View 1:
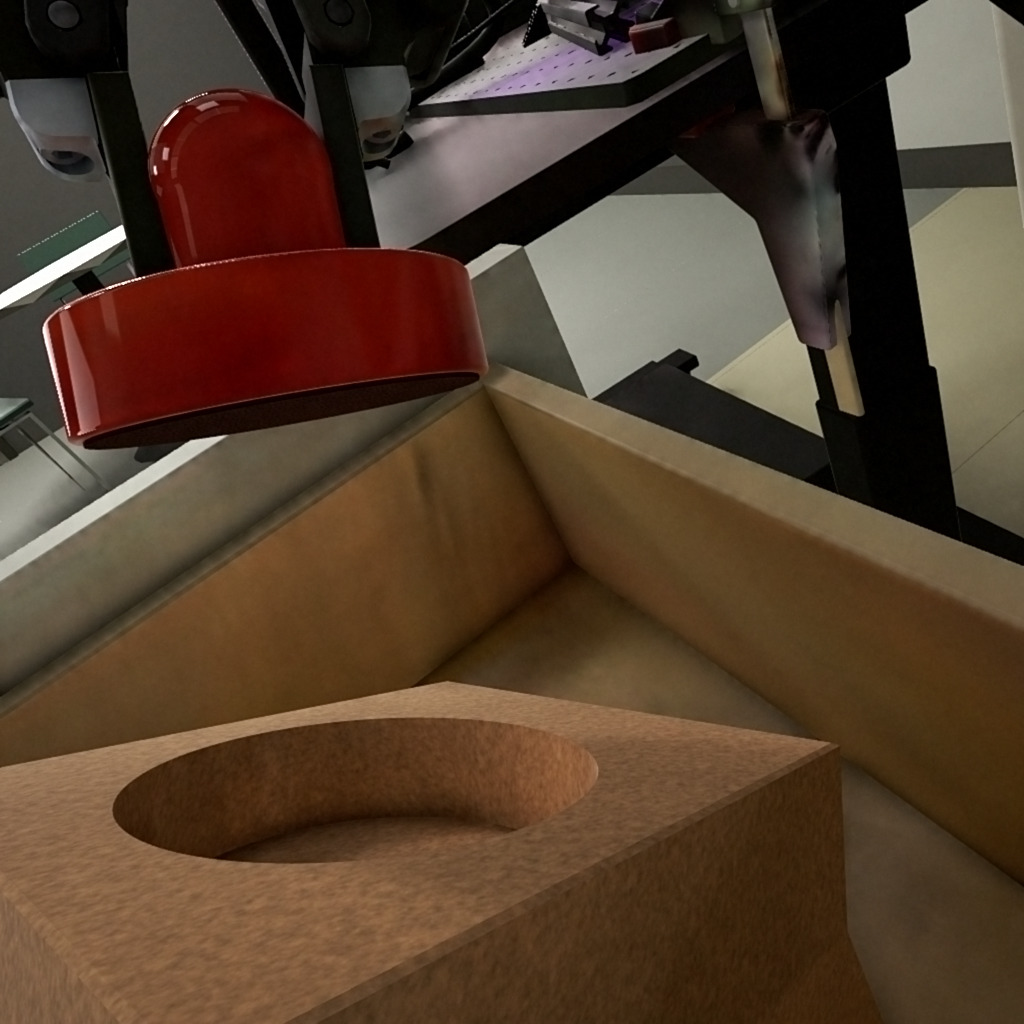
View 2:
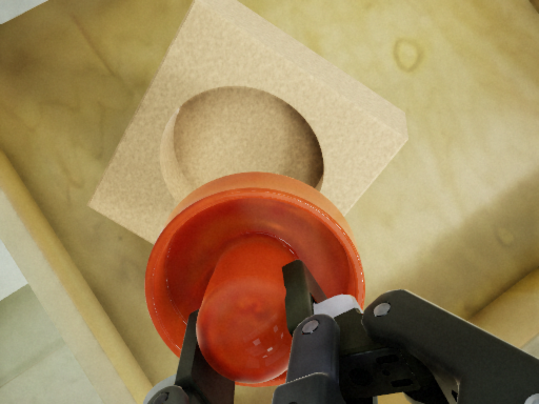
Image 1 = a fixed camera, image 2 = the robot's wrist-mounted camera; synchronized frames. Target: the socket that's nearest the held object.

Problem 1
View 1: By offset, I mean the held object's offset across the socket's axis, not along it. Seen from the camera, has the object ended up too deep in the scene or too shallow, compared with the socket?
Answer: Too deep

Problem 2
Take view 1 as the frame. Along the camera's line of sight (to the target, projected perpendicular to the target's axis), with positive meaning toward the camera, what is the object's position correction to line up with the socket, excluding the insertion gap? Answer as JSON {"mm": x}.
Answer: {"mm": 17.6}

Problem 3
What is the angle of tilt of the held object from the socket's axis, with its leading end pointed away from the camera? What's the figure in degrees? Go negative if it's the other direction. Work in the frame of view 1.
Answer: +6

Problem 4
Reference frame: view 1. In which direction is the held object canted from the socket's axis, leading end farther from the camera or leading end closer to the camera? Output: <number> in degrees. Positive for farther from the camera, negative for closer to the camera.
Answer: +6

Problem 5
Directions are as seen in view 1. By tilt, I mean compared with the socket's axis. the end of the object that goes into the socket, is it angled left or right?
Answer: right

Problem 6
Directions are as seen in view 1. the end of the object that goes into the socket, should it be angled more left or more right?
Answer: left
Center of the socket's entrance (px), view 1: (368, 769)
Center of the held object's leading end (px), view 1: (294, 414)
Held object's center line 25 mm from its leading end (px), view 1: (264, 279)
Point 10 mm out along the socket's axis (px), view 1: (367, 708)
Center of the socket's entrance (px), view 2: (240, 166)
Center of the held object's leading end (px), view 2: (257, 268)
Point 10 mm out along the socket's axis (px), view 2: (235, 176)
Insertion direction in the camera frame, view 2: [0.15, -0.48, 0.86]
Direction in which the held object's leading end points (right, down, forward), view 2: [0.02, -0.32, 0.95]
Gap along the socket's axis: 62.0 mm
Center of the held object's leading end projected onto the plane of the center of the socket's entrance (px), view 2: (280, 190)
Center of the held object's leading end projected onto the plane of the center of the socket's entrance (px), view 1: (298, 748)

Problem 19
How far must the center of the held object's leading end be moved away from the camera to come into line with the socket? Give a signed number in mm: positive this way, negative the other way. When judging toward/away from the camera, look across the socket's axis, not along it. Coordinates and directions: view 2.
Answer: -4.3

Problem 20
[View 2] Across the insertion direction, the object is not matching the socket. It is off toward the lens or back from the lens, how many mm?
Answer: Back from the lens, 4.3 mm.

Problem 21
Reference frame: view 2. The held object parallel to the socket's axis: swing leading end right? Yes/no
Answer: Yes

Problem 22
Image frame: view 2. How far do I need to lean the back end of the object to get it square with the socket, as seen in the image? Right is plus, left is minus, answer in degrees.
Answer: -4°
